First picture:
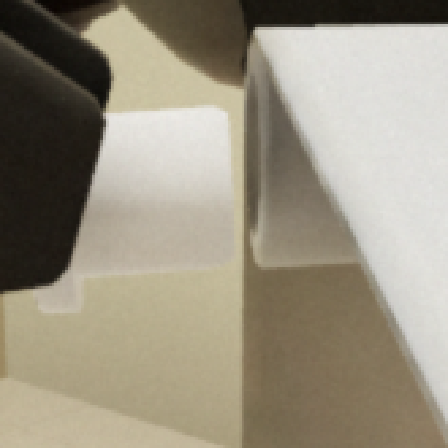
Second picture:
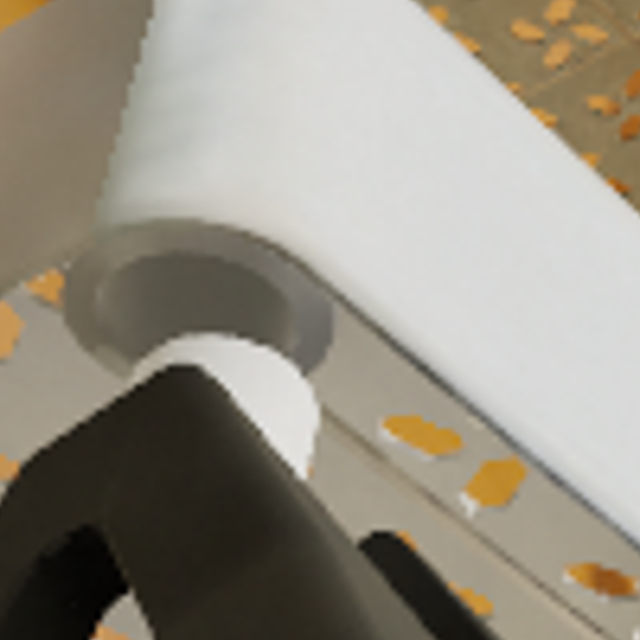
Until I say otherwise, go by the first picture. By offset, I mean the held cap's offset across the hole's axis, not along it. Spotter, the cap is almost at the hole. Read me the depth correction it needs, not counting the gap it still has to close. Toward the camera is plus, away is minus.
-4.7 mm
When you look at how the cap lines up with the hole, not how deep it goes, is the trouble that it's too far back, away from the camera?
No
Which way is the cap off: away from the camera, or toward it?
toward
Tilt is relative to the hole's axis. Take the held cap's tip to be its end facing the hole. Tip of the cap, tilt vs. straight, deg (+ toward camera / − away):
3°
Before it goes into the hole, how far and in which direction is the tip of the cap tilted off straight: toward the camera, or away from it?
3° toward the camera
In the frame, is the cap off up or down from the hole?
down
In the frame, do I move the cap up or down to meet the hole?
up
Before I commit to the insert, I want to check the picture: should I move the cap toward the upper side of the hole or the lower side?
Move it toward the upper side in the picture.
